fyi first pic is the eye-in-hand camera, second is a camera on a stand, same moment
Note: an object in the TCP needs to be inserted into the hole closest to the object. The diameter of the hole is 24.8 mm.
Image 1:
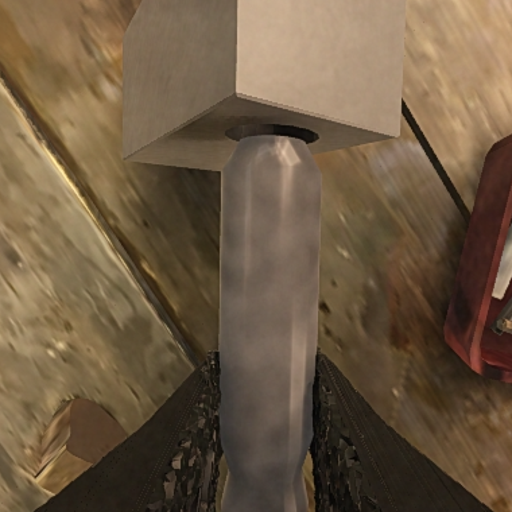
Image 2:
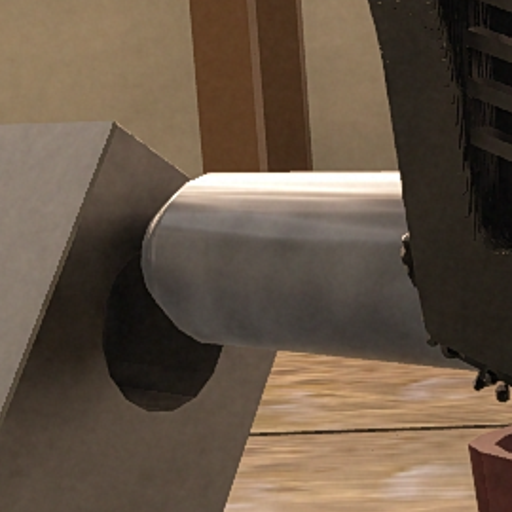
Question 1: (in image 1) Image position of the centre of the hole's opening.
(272, 136)

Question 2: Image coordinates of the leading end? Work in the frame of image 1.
(272, 139)

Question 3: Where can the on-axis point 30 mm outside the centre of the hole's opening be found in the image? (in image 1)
(269, 249)

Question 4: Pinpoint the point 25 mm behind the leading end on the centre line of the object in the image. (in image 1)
(270, 244)

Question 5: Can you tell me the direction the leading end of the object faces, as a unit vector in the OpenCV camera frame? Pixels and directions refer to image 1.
[0.02, -1.00, -0.06]

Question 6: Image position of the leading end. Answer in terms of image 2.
(176, 256)

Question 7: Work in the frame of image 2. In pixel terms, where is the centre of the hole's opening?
(166, 327)

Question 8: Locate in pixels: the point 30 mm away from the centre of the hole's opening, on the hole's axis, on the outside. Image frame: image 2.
(325, 344)

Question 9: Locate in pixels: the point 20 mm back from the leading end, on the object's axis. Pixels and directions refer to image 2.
(281, 261)

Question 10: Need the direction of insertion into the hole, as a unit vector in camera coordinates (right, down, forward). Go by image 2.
[-0.74, -0.05, 0.67]

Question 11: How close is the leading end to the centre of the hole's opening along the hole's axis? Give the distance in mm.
3 mm

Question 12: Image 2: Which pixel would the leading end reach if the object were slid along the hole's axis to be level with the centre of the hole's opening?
(162, 255)

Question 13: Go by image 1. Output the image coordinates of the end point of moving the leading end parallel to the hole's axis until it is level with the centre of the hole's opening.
(273, 126)

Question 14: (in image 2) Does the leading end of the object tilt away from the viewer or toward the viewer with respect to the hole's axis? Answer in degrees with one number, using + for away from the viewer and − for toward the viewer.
0

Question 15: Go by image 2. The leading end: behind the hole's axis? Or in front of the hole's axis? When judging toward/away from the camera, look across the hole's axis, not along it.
in front

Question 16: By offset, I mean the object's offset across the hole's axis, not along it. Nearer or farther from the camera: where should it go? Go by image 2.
farther

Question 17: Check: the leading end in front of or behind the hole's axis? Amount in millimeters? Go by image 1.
in front, 11 mm

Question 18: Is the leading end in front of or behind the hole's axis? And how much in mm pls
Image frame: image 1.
in front, 11 mm
